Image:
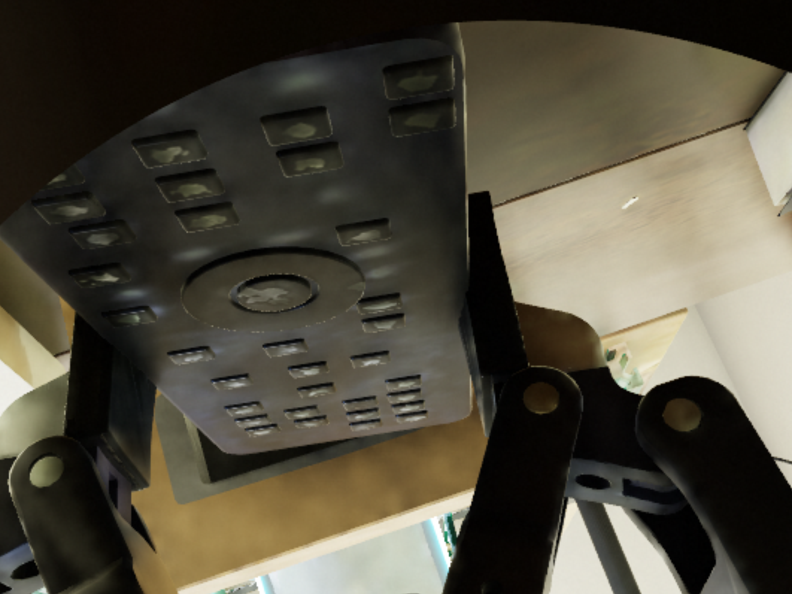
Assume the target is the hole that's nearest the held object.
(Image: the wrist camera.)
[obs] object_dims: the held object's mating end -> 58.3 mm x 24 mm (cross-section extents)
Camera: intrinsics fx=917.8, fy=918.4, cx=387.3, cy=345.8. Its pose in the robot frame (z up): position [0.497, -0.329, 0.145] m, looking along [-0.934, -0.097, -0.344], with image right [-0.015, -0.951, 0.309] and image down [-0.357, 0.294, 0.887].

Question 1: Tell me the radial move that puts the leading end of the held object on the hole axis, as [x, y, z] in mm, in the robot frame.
[-0.2, 9.6, -4.3]
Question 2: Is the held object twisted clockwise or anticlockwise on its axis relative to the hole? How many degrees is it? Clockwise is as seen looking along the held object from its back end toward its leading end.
clockwise, 11°
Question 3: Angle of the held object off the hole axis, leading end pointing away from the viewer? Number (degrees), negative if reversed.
-1
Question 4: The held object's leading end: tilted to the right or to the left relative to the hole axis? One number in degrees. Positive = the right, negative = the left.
3
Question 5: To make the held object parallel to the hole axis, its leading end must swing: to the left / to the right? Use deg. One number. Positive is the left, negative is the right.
3
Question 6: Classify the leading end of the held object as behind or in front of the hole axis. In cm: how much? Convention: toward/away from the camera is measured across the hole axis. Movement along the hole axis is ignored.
in front, 0.5 cm
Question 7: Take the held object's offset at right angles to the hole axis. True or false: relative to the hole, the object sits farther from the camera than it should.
False
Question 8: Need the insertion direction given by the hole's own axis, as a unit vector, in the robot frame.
[-1.00, -0.02, 0.00]
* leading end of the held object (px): (344, 395)
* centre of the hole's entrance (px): (305, 403)
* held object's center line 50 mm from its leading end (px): (307, 314)
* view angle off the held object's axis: 19°
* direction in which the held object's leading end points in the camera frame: [0.09, 0.35, 0.93]
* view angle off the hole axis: 18°
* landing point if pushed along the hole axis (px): (347, 407)
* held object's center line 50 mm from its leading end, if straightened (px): (322, 315)
